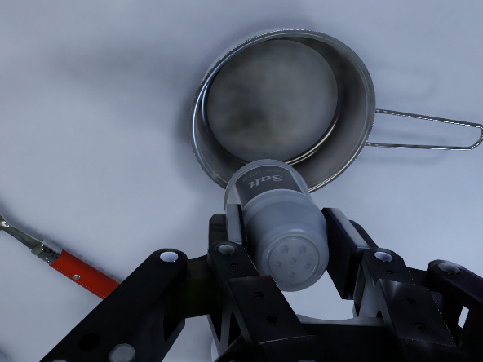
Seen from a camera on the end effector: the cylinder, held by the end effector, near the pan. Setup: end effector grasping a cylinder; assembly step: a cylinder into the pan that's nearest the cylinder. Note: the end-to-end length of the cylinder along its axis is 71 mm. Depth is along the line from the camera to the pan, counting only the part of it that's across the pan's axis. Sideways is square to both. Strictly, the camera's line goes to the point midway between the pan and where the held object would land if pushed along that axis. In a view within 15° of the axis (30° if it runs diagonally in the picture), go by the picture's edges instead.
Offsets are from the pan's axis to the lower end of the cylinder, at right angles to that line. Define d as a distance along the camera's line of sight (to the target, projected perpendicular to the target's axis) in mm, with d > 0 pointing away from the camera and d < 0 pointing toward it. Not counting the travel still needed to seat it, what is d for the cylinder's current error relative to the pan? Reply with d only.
29.8
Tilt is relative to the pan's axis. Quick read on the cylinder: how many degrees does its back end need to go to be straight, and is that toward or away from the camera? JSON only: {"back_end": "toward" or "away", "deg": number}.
{"back_end": "away", "deg": 18.3}
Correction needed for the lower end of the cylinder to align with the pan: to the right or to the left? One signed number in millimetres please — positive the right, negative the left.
22.7
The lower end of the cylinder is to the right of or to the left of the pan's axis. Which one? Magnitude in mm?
22.7 mm left
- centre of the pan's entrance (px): (282, 126)
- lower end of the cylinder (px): (265, 199)
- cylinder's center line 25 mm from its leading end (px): (272, 216)
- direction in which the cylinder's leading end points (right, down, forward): [-0.01, -0.25, 0.97]
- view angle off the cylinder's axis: 20.0°
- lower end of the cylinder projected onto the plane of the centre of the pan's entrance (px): (260, 184)
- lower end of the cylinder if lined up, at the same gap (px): (289, 139)
